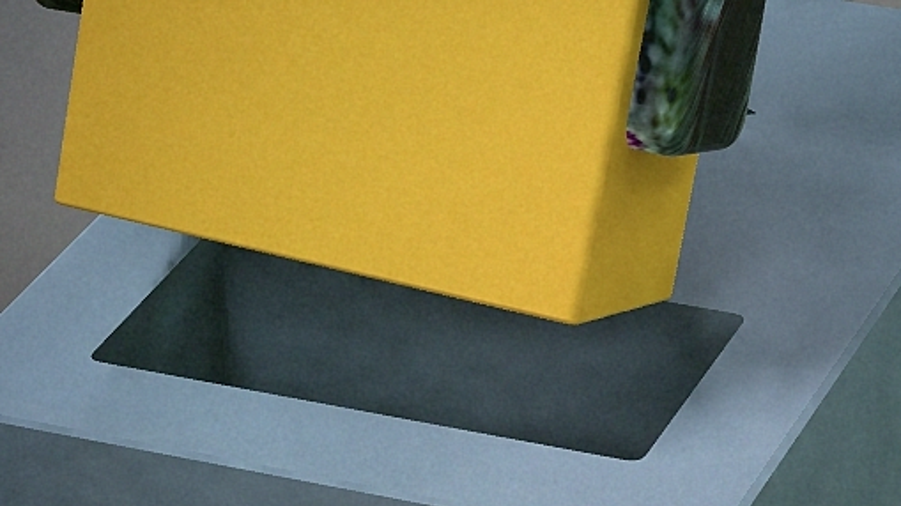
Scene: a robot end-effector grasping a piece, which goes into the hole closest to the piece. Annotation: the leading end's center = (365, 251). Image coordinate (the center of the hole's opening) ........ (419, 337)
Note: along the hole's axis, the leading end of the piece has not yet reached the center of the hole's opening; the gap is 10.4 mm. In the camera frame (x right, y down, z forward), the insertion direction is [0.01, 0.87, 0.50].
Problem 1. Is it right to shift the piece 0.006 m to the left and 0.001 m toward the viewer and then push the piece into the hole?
No. That move goes the wrong way. Swing the piece's upper end 12° to the left and 19° toward the viewer, pivoting on its leading end. Move the piece 0.006 m to the right and 0.001 m toward the viewer. Then guide it straight in.

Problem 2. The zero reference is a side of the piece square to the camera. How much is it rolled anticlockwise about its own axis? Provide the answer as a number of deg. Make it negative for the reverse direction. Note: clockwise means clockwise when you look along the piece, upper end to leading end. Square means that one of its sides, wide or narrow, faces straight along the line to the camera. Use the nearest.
-22

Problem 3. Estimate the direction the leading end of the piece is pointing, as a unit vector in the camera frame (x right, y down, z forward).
[-0.17, 0.97, 0.17]

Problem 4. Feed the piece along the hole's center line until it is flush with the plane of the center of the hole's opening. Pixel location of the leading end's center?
(368, 334)

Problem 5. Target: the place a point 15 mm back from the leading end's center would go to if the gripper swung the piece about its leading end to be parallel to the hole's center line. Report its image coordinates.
(359, 129)
